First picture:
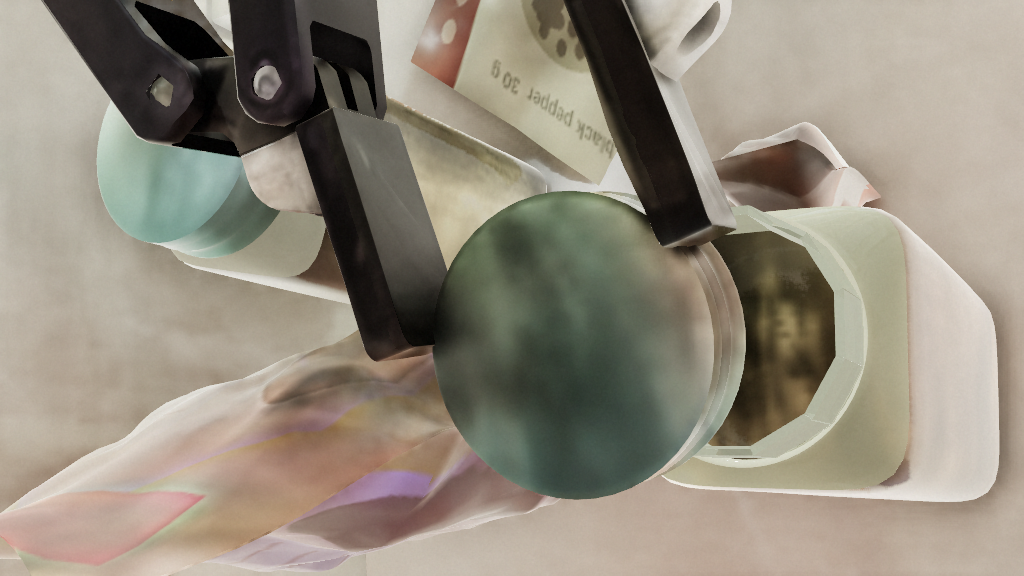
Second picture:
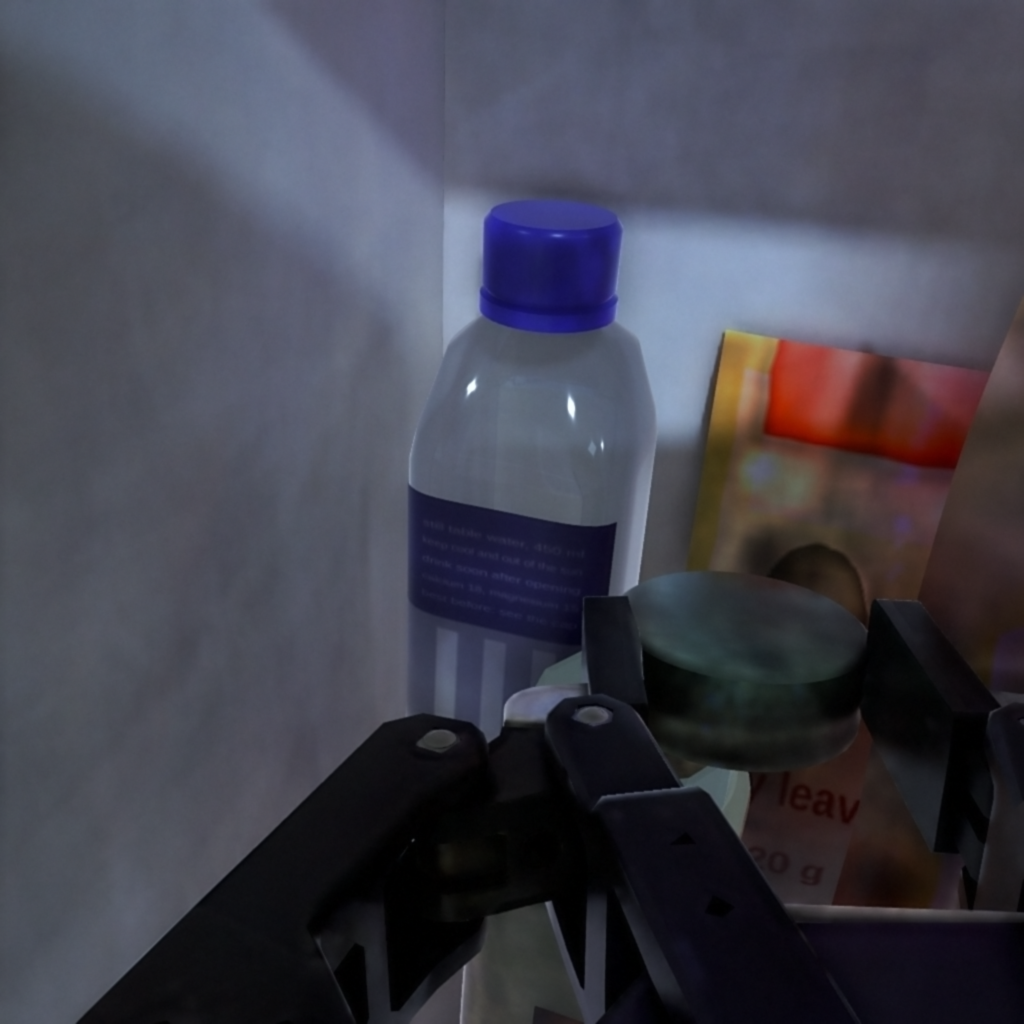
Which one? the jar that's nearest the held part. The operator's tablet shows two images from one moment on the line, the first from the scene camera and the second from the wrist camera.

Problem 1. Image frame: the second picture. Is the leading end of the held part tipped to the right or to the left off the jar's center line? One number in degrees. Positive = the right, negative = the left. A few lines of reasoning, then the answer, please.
Leading end at (727, 700)
10 mm back along its center line: (734, 649)
If it were straight, that would be at (736, 655)
The difference has a component of 2.3 px to the left
At about 5.97 px/mm, that's 2.3 / 5.97 = 0.4 mm
Its back end leans asin(0.4 / 10) = 2° that way, so its leading end points to the right
Answer: 2
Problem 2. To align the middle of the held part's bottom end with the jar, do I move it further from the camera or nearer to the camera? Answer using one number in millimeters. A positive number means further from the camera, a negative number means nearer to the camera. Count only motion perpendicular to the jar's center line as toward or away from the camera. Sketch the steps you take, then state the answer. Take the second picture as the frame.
The second picture: leading end at (727, 700), jar at (633, 711)
The first picture: leading end at (604, 338), jar at (718, 329)
Let g be the gap along the axis, d the offset away from the second picture's camera, and s the offset to the right in the second picture
s ≈ 16.0 mm
In the second picture it looks 4.3 mm out along the axis: 0.77 g + 0.64 d - 0.04 s = 4.3
In the first picture it looks 7.4 mm across the axis (down is positive): 0.87 d + 0.49 s = 7.4
Solving: g = 6.8 mm, d = -0.5 mm
Answer: 0.5
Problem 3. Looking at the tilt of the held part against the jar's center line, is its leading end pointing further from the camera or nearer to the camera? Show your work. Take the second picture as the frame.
If it were straight, the held part would be seen about 52° from end-on
It's seen about 62° from end-on
Its back end leans 62 - 52 = 10° further from the camera, so its leading end points nearer to the camera
Answer: nearer
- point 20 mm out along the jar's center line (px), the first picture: (670, 311)
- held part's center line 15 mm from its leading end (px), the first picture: (567, 343)
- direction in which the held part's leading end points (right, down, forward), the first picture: [0.43, -0.02, 0.90]
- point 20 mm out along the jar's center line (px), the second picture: (645, 621)
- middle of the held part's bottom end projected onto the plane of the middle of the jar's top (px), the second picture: (722, 730)
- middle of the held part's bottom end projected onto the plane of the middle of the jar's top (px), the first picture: (622, 343)
